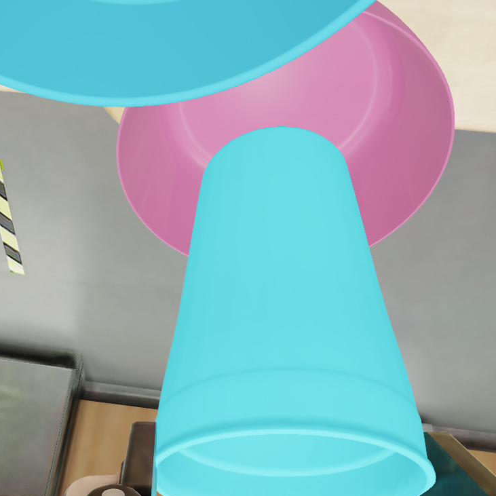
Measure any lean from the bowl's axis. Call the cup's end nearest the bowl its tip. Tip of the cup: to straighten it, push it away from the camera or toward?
Away
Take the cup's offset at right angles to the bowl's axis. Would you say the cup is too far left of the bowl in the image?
Yes
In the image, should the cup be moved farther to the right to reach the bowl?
Yes
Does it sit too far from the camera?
Yes.
